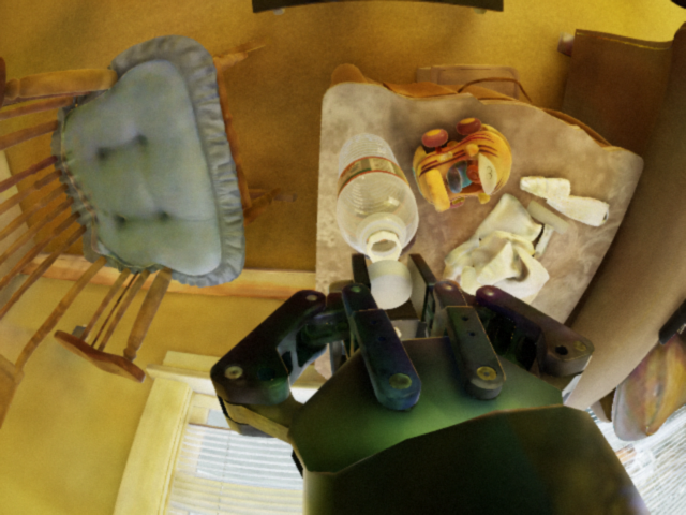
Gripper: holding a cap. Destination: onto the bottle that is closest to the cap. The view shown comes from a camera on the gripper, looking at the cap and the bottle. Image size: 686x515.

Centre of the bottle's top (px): (384, 251)
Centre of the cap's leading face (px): (385, 279)
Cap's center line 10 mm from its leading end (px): (387, 291)
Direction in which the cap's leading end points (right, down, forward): [-0.02, -0.58, 0.82]
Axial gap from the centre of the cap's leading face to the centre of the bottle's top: 33.1 mm
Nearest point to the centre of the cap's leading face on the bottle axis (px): (391, 285)
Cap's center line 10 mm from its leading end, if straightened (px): (387, 291)
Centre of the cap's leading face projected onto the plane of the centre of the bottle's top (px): (379, 245)

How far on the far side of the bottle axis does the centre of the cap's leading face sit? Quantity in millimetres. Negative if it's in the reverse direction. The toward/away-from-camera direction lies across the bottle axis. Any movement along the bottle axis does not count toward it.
-5.6

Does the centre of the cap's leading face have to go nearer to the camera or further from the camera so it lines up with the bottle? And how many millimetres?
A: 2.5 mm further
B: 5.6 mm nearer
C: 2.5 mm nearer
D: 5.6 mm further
D

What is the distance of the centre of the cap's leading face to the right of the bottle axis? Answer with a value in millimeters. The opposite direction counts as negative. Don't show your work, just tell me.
-2.5

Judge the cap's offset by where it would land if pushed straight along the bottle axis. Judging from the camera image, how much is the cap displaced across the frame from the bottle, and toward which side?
2.5 mm toward the left
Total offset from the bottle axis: 6.1 mm
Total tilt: 2 deg
